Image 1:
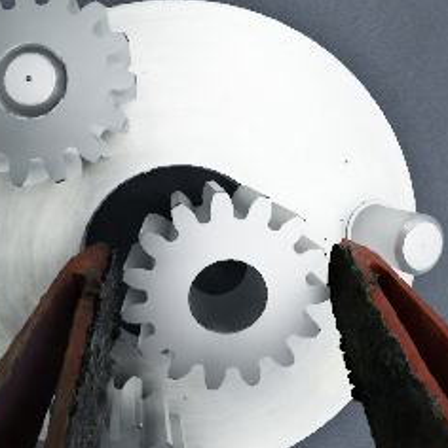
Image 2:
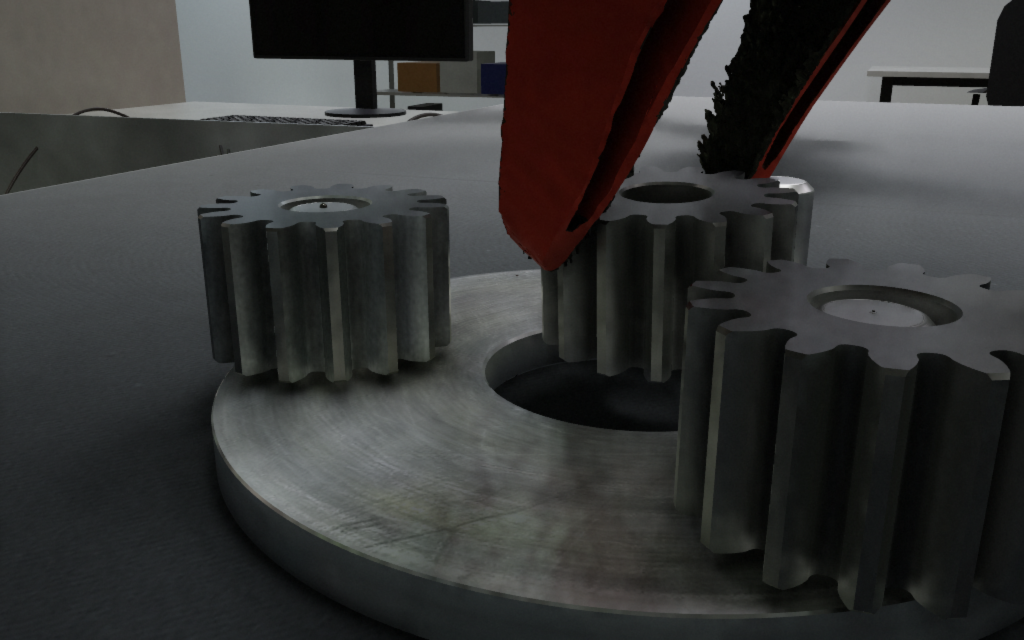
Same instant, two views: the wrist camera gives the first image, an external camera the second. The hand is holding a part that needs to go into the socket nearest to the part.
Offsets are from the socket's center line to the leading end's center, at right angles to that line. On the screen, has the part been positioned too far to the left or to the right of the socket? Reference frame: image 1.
It has been positioned too far to the right.

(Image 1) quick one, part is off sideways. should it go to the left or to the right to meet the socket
to the left

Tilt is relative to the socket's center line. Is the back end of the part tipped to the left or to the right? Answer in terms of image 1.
left

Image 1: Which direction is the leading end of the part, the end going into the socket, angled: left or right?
right
